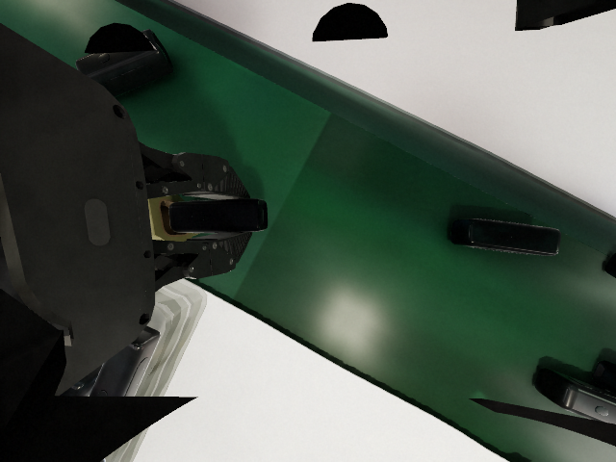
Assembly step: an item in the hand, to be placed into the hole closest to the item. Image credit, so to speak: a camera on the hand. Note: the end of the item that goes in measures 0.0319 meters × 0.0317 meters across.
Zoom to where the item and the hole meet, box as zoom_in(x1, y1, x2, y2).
zoom_in(130, 170, 280, 320)
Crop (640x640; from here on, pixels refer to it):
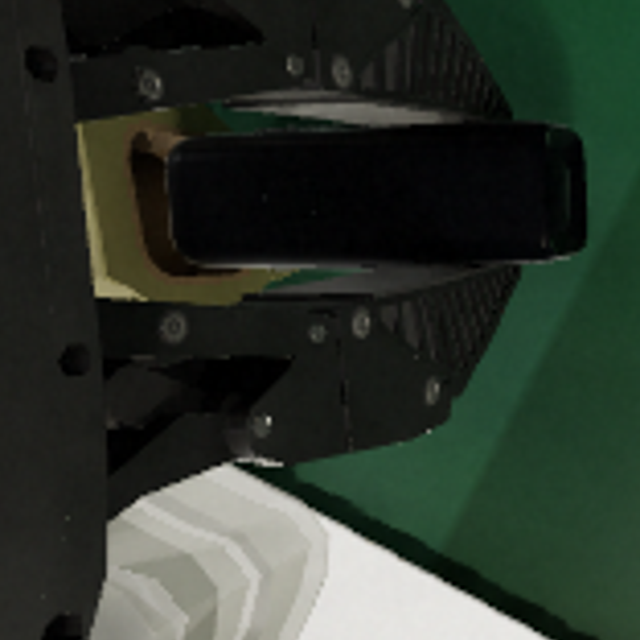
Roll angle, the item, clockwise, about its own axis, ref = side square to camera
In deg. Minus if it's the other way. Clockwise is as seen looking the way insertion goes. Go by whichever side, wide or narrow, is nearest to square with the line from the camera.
+1
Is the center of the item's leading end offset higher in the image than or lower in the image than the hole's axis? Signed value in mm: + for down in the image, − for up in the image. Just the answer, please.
-0.2
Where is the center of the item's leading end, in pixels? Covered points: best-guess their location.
(212, 201)
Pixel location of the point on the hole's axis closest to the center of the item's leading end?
(212, 202)
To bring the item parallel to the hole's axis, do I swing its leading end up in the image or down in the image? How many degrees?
7° down
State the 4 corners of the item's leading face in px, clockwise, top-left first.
(156, 142), (253, 148), (261, 253), (167, 262)
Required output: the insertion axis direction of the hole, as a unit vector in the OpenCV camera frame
[-0.99, 0.17, 0.02]
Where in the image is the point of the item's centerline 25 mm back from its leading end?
(300, 199)
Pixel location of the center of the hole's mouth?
(193, 205)
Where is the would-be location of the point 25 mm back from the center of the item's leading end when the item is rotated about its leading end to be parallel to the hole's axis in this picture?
(308, 184)
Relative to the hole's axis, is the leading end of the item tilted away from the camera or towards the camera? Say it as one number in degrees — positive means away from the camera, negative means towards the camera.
+10
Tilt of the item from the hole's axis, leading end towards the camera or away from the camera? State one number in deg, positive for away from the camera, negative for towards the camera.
+10
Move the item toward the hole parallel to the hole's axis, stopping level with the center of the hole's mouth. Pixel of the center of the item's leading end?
(193, 205)
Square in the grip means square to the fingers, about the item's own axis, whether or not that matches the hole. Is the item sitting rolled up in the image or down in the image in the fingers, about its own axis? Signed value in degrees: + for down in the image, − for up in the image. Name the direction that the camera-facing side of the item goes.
-1
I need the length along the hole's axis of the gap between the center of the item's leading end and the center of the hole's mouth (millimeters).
5.0
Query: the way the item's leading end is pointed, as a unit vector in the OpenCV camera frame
[-0.98, 0.01, 0.18]
